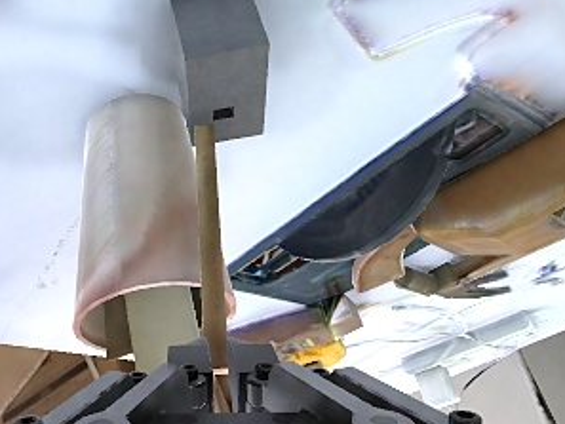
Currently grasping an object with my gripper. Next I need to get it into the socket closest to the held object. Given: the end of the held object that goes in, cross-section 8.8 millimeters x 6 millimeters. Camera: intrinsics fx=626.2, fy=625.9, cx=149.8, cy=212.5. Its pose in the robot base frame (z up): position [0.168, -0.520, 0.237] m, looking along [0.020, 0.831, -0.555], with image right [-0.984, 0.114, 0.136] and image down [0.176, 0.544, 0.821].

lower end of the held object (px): (204, 129)
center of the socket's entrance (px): (223, 113)
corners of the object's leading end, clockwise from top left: (194, 125), (213, 124), (213, 132), (194, 134)
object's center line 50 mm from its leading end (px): (209, 223)
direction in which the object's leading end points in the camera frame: [0.00, -0.84, 0.55]
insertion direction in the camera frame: [-0.14, -0.82, 0.56]
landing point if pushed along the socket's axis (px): (200, 114)
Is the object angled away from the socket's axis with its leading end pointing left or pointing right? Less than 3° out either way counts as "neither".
right
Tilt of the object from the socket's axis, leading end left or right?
right
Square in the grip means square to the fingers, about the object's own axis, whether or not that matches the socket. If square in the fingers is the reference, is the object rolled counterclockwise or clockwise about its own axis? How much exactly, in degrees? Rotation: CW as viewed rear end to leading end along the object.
Hard to tell from this view: somewhere between 16° clockwise and 19° counterclockwise. A closer look or another angle would help.
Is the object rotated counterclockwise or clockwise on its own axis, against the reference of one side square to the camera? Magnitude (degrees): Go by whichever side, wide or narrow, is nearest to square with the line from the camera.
Hard to tell from this view: probably between 12° clockwise and 24° counterclockwise. I'd look again from closer, or from another side.
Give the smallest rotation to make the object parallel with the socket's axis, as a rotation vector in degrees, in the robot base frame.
[0, -8, 0]
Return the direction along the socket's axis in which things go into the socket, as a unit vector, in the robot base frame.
[0.00, 0.00, -1.00]
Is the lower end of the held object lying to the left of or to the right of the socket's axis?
left
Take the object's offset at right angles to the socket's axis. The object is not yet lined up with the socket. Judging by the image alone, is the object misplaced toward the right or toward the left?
Toward the left
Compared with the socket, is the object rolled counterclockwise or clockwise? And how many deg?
Unclear from this view: somewhere between 24° clockwise and 12° counterclockwise. I'd look again from closer, or from another side.
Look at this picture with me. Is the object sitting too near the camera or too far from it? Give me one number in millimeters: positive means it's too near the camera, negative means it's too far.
+3.7 mm
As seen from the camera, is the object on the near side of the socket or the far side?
near
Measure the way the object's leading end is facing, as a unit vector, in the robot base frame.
[-0.14, 0.00, -0.99]
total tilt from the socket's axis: 8°
